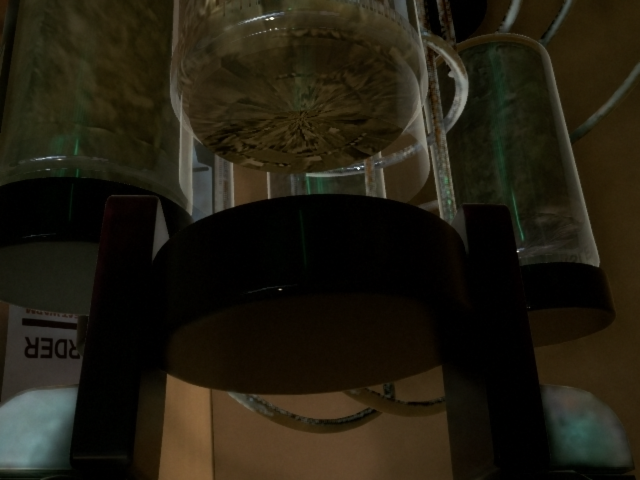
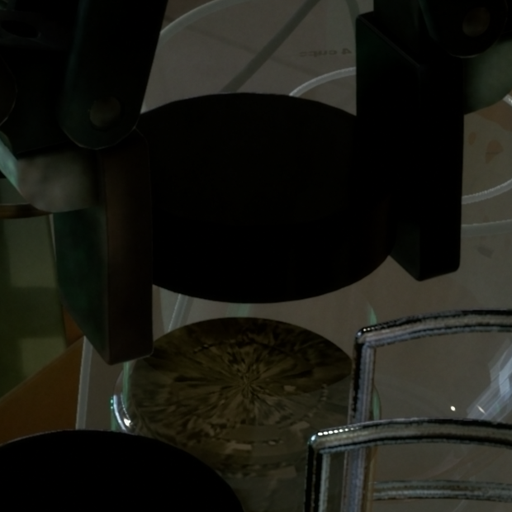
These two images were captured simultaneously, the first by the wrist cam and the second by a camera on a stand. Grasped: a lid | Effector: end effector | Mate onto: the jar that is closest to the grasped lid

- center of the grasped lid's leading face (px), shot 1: (309, 272)
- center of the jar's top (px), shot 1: (301, 118)
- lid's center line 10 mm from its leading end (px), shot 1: (314, 337)
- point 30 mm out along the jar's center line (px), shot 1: (312, 288)
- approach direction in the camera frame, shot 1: [-0.06, -0.91, 0.40]
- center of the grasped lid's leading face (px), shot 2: (247, 228)
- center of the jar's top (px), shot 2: (247, 383)
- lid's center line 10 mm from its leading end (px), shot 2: (249, 170)
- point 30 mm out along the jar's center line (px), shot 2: (256, 224)
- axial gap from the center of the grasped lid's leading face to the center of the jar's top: 28.2 mm
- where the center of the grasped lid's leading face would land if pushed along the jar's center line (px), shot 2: (239, 377)
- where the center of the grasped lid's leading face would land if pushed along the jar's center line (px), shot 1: (299, 111)

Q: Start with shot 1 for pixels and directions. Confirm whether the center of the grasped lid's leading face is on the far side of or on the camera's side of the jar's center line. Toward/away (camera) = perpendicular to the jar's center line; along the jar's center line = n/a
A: camera's side

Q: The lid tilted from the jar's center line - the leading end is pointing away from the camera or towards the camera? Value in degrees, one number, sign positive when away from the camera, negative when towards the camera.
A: 4

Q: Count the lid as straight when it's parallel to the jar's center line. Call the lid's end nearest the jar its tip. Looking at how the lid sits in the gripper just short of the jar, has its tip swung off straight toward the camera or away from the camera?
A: Its tip has swung 4° away from the camera.

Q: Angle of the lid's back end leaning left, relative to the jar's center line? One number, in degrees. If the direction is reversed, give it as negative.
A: -1

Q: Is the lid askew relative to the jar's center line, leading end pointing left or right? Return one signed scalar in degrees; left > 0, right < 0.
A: 1

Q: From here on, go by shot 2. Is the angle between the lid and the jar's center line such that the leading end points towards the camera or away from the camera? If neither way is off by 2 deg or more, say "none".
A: towards

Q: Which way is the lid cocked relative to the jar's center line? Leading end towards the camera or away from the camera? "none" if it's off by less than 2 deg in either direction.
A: towards

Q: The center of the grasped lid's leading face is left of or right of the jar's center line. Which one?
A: left

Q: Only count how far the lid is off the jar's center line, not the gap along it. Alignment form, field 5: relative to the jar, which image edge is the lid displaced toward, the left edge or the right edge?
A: Left edge
